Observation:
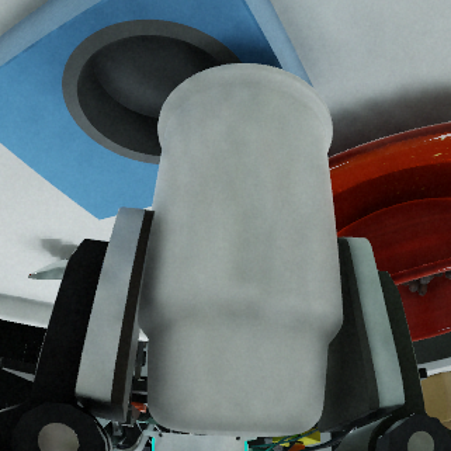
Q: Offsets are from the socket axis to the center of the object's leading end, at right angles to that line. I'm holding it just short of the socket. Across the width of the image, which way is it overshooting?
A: To the right.

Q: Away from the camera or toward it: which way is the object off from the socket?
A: toward

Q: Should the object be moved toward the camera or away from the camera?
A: away from the camera

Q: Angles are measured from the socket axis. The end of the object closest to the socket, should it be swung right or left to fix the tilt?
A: It should be swung left.

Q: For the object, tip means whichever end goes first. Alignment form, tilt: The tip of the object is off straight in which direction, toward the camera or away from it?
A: The tip is off straight by 3° away from the camera.
